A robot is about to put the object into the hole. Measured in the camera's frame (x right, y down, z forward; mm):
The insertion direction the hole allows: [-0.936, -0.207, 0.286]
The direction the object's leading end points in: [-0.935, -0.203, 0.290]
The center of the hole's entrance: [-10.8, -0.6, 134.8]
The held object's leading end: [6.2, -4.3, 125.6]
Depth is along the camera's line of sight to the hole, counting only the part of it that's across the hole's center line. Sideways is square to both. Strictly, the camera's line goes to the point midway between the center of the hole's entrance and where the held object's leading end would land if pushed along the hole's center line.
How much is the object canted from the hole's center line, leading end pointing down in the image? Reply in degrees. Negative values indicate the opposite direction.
0

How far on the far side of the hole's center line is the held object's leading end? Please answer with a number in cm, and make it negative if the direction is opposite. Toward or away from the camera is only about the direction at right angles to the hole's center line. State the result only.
-0.4

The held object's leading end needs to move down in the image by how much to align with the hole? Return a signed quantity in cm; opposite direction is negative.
+0.7

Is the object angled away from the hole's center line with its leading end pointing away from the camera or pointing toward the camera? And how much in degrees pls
0 degrees
